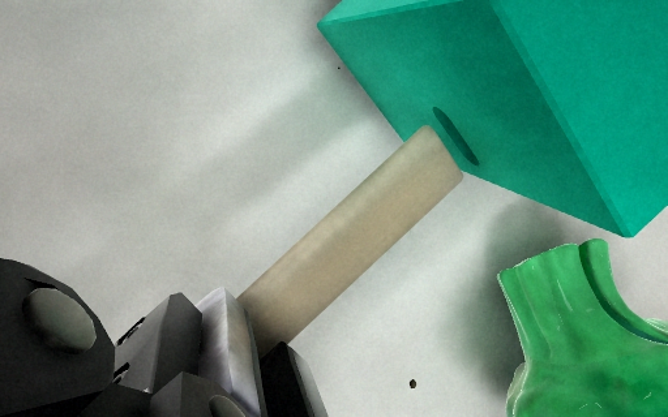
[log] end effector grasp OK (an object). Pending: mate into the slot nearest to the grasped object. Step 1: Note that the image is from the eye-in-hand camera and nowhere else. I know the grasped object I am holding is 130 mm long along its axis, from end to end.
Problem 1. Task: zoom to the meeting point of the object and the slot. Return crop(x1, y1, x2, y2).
crop(220, 20, 530, 330)
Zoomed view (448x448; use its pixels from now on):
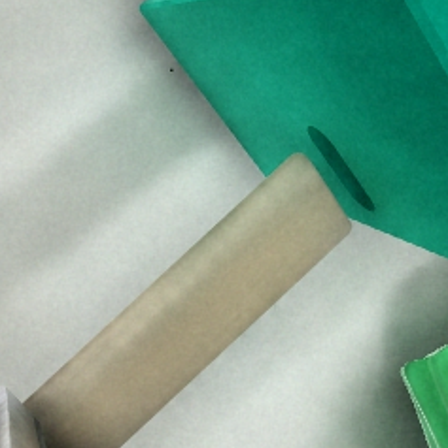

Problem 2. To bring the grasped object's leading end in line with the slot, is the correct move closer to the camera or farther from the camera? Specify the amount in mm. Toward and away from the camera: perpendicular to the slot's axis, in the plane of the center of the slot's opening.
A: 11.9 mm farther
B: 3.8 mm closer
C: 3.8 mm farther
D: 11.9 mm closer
B

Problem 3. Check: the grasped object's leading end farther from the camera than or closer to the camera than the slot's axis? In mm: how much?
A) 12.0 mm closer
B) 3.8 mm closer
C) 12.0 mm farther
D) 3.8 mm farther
D

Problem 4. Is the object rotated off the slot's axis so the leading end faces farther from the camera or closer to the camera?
Farther
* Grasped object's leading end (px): (326, 189)
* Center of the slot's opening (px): (341, 169)
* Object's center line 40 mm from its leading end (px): (103, 399)
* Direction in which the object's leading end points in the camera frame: [0.73, -0.68, 0.12]
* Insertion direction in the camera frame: [0.74, -0.67, 0.02]
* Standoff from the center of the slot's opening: 2.1 mm
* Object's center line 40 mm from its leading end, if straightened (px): (103, 393)
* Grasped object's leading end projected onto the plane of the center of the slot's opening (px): (338, 179)
